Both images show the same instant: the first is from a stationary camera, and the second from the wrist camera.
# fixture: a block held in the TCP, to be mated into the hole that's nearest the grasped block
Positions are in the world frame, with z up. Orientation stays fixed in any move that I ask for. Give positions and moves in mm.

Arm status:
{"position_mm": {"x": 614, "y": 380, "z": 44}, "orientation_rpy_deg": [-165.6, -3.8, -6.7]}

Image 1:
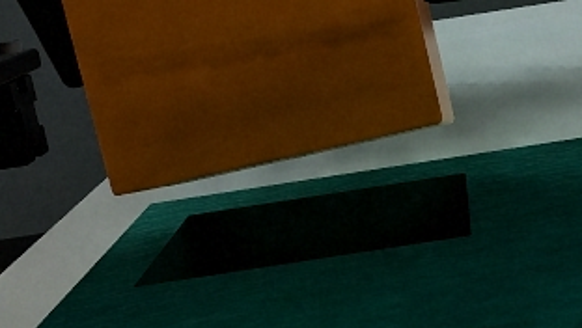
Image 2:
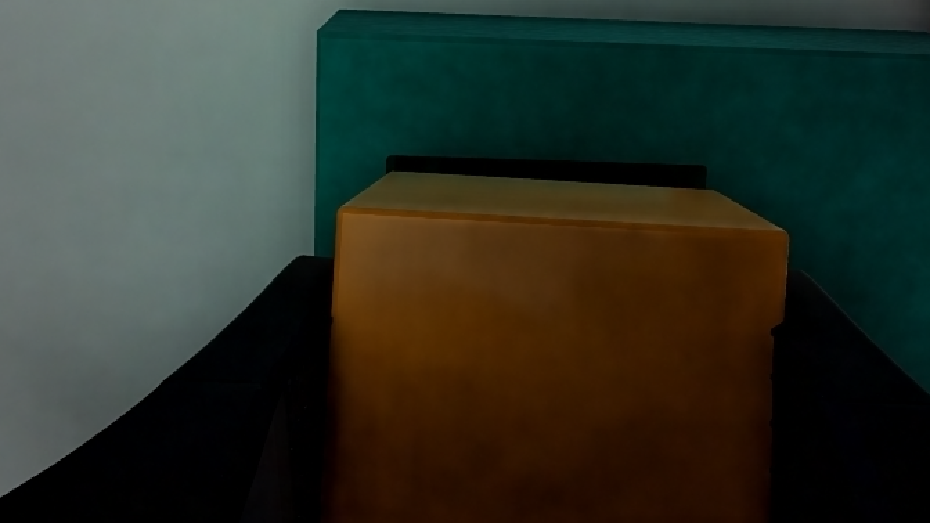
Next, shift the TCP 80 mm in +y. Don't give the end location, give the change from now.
{"x": 0, "y": 80, "z": 0}
